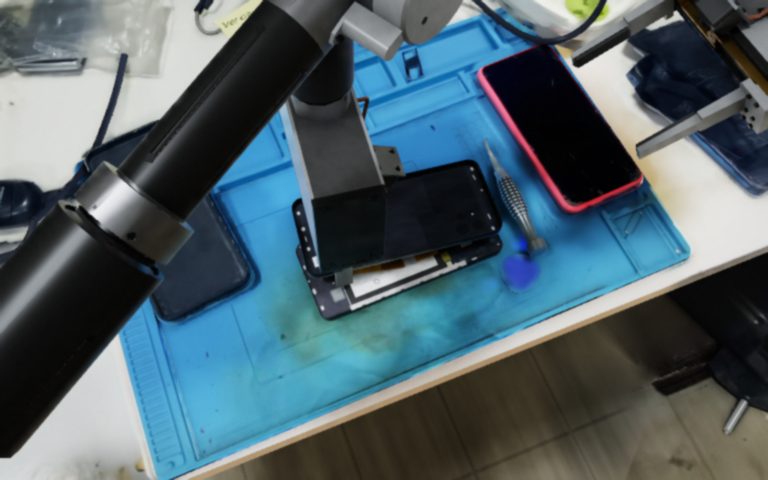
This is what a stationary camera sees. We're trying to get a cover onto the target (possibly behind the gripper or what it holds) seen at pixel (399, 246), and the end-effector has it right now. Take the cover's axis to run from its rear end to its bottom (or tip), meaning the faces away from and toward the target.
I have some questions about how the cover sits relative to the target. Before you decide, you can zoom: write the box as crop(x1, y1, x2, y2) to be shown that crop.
crop(190, 10, 550, 370)
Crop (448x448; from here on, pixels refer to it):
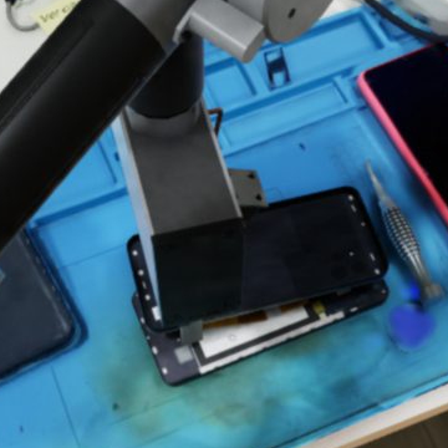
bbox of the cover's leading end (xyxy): [129, 194, 386, 335]
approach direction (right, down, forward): [0.02, 0.44, 0.90]
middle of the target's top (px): (260, 294)
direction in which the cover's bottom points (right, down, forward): [0.01, 0.50, 0.87]

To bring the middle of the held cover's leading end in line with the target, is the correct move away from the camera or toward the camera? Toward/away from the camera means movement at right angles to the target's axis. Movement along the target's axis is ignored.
toward
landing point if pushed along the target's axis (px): (256, 268)
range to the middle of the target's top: 58.9 cm

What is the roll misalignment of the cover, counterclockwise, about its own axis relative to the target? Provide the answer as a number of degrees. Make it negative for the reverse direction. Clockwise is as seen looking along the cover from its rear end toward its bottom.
-7

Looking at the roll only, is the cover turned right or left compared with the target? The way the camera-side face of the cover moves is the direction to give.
left

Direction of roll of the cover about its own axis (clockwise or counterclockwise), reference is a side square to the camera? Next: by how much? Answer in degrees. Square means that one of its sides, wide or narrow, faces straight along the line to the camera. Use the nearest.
16° counterclockwise

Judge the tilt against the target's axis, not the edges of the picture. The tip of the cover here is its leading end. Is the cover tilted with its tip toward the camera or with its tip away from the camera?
It's tilted 4° with its tip toward the camera.
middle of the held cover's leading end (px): (256, 261)
